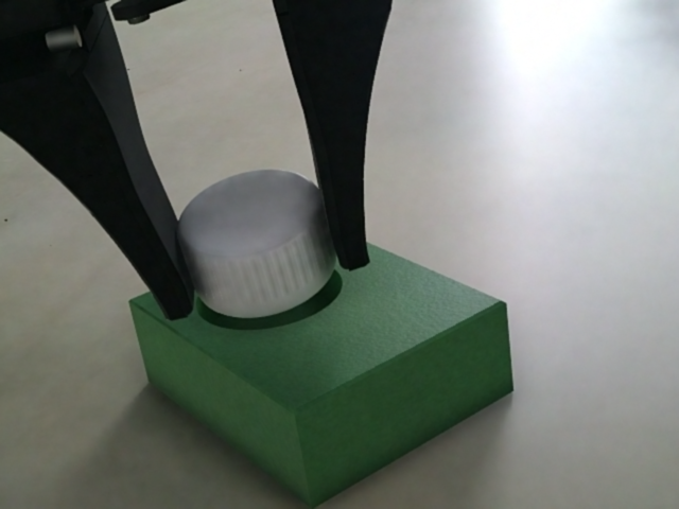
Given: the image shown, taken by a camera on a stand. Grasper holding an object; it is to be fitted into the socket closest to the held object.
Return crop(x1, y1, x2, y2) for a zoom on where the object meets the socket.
crop(170, 120, 490, 440)
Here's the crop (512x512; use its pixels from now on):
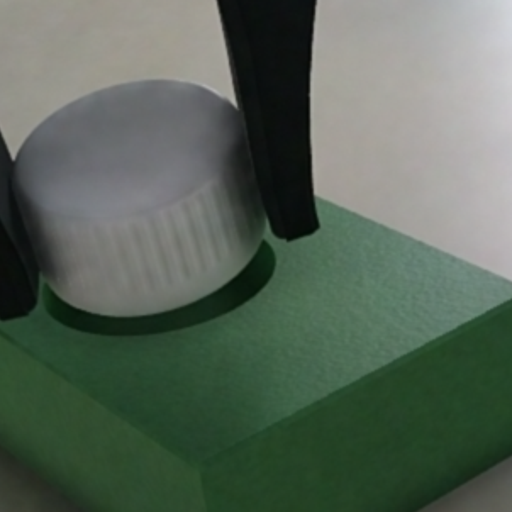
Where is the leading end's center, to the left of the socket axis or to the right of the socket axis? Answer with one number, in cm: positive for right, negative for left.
0.03
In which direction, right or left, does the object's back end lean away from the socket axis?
left
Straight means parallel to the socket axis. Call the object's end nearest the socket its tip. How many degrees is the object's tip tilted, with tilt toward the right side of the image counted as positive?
5°
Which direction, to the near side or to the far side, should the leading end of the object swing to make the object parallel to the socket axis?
near side
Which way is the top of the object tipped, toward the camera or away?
toward
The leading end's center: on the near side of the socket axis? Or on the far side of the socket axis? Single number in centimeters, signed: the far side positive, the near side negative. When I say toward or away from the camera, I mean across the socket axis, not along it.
-0.65
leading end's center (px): (153, 238)
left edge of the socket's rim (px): (41, 297)
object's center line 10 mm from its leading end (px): (138, 187)
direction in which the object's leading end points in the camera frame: [0.19, 0.76, 0.62]
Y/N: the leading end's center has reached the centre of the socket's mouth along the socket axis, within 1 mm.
no
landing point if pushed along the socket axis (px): (164, 293)
